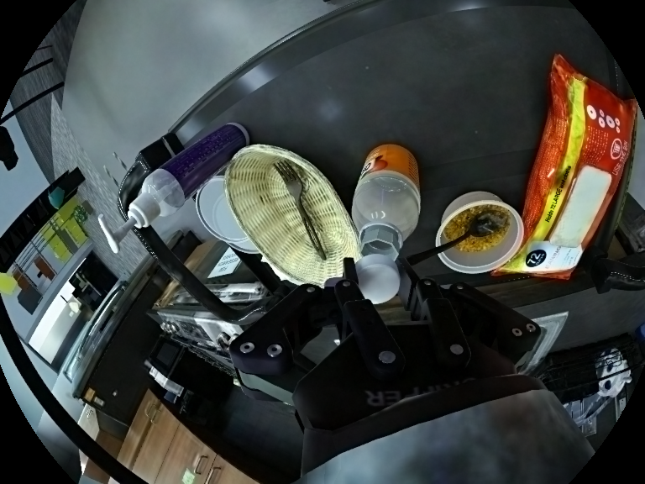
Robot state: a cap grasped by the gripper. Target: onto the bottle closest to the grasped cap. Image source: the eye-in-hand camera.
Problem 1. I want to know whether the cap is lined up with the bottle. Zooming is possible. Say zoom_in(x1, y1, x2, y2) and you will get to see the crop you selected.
zoom_in(330, 220, 430, 320)
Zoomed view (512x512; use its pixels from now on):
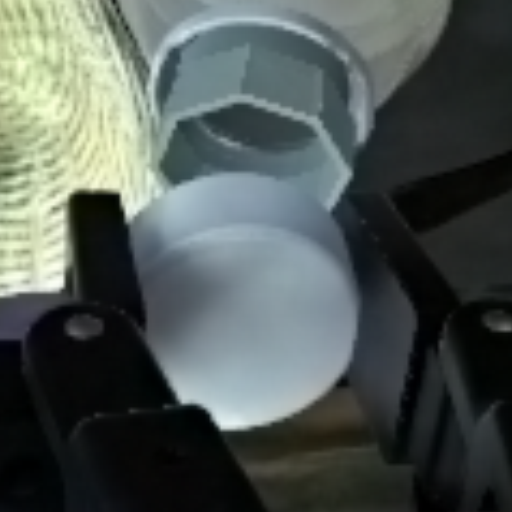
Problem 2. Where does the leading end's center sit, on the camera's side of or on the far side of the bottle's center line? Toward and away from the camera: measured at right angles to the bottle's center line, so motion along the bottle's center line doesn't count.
Far side
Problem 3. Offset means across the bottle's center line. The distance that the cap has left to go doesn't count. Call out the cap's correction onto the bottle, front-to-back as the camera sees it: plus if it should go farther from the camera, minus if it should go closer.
-11 mm
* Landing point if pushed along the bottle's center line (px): (237, 222)
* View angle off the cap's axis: 36°
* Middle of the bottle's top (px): (249, 172)
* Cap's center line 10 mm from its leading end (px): (235, 320)
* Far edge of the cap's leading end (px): (218, 370)
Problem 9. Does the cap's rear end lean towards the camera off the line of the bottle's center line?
Yes
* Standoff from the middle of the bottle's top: 10 mm
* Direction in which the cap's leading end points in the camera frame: [0.09, -0.47, 0.88]
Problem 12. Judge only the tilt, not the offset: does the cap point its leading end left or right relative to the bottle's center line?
Left
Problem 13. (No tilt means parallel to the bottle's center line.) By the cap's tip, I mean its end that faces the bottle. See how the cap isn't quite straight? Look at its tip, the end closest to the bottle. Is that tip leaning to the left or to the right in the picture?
Left
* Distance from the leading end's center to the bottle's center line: 11 mm
